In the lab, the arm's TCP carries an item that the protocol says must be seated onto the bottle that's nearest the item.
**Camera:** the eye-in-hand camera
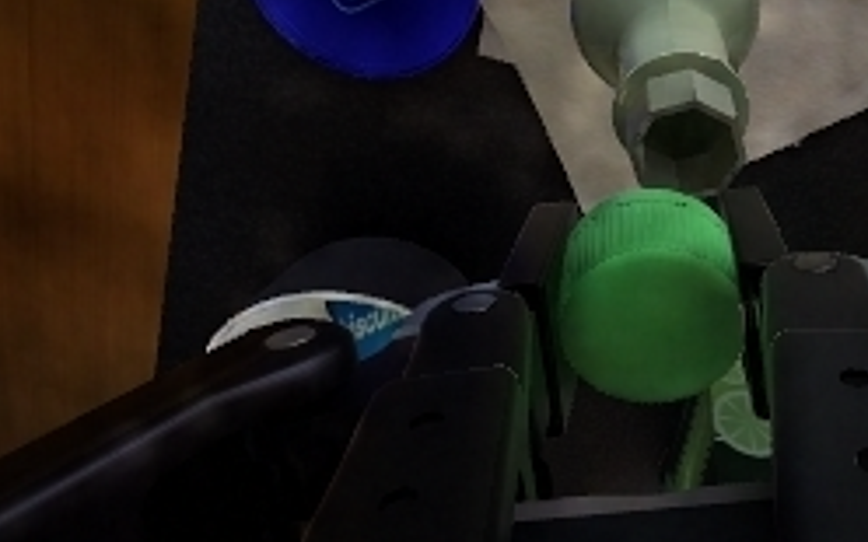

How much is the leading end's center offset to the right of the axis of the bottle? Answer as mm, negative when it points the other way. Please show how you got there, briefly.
Leading end at x=650, y=265, bottle at x=687, y=153
Gap along the axis ≈ 23.5 mm
Pushed straight on, it lands at x=646, y=178
Its miss has a component of 42.4 px left
Scale that way ≈ 5.72 px/mm
Offset = 42.4 / 5.72 = 7.4 mm
Answer: -7.4
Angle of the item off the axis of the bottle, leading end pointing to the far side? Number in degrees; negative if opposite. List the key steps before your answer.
If it were straight, the item would be seen about 40° from end-on
It's seen about 33° from end-on
Its back end leans 40 - 33 = 7° to the near side, so its leading end points to the far side
Answer: 7
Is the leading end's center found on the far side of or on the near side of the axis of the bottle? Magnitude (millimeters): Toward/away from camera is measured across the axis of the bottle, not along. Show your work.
Leading end at x=650, y=265, bottle at x=687, y=153
Gap along the axis ≈ 23.5 mm
Pushed straight on, it lands at x=646, y=178
Its miss has a component of 21.5 px to the far side
Scale that way ≈ 4.79 px/mm
Offset = 21.5 / 4.79 = 4.5 mm
Answer: far side, 4.5 mm
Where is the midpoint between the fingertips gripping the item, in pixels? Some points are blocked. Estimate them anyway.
x=654, y=258
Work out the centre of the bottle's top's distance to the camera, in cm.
13.5 cm
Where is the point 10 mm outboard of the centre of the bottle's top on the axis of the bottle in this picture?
x=691, y=186
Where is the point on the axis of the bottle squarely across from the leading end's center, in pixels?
x=698, y=238
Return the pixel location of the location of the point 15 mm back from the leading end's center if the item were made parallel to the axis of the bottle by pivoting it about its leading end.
x=653, y=339
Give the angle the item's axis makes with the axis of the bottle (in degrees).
7°
